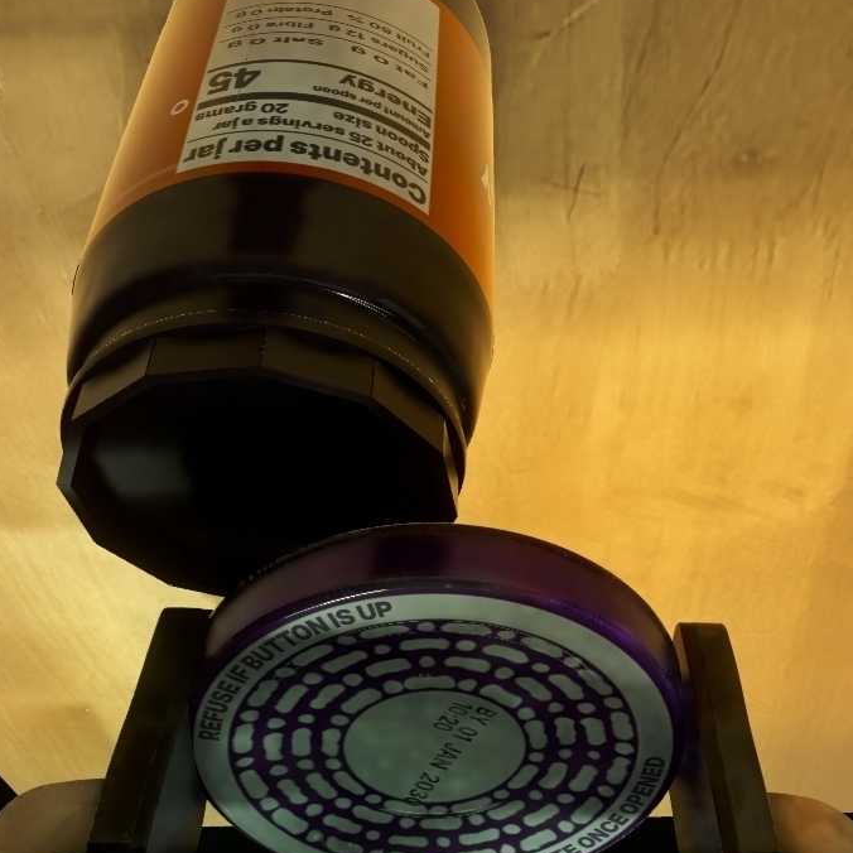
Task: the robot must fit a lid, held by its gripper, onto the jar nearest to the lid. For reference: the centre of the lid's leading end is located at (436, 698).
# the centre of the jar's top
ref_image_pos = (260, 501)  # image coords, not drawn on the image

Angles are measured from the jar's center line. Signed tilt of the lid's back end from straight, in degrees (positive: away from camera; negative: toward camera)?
-11°
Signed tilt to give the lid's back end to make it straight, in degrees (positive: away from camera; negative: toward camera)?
+11°
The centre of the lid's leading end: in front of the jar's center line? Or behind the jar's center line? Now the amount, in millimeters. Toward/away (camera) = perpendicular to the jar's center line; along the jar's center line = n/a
2 mm behind
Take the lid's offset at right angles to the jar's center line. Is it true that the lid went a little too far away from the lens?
Yes
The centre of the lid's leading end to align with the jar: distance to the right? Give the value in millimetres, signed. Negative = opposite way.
-28
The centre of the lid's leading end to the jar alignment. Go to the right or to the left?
Left
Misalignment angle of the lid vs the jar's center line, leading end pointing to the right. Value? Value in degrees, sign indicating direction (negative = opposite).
+1
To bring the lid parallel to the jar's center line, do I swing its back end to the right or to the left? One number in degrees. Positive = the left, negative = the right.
-1
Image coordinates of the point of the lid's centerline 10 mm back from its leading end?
(434, 761)
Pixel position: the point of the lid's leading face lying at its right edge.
(673, 717)
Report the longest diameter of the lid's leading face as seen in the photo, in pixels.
490
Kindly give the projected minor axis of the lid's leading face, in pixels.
316
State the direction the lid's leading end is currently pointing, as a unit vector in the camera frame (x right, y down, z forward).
[-0.01, -0.59, 0.81]
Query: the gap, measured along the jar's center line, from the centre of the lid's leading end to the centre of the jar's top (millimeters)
29
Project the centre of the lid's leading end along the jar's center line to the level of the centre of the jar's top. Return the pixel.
(441, 525)
